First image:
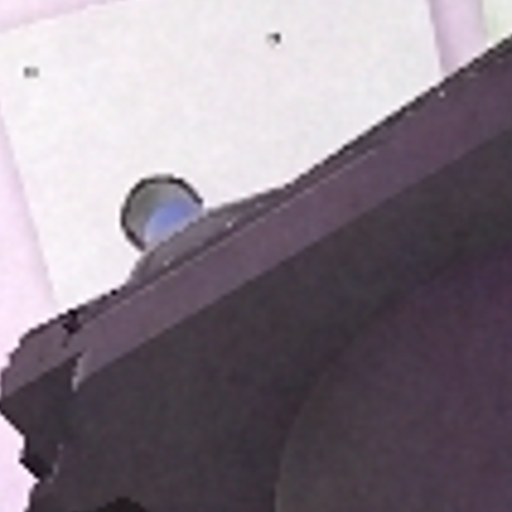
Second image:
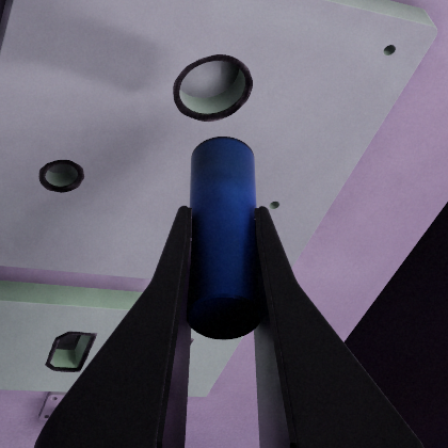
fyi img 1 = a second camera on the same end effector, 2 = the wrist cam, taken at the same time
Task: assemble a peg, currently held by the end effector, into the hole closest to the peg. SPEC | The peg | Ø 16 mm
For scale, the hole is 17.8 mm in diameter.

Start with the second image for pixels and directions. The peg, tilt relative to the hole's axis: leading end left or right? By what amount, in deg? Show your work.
Leading end at [222, 159]
30 mm back along its center line: [223, 248]
If it were straight, that would be at [250, 246]
The difference has a component of 26.8 px left
At about 4.39 px/mm, that's 26.8 / 4.39 = 6.1 mm
Its rear end leans asin(6.1 / 30) = 12° that way, so its leading end points right
Answer: right, 12°

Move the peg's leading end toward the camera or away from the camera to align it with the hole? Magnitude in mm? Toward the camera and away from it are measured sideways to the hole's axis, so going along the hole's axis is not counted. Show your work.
Leading end at [222, 159], hole at [212, 88]
Gap along the axis ≈ 24.5 mm
Pushed straight in, it lands at [203, 98]
Its miss has a component of 6.5 px away from the camera
Scale that way ≈ 2.88 px/mm
Offset = 6.5 / 2.88 = 2.3 mm
Answer: toward, 2.3 mm

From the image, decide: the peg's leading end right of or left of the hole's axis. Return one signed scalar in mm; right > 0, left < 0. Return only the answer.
-3.3
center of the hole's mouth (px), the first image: [162, 217]
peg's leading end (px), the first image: [179, 231]
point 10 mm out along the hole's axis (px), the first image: [162, 222]
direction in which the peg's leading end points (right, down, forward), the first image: [-0.13, -0.36, 0.93]
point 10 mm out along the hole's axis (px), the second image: [220, 112]
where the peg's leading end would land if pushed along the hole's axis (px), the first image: [177, 218]
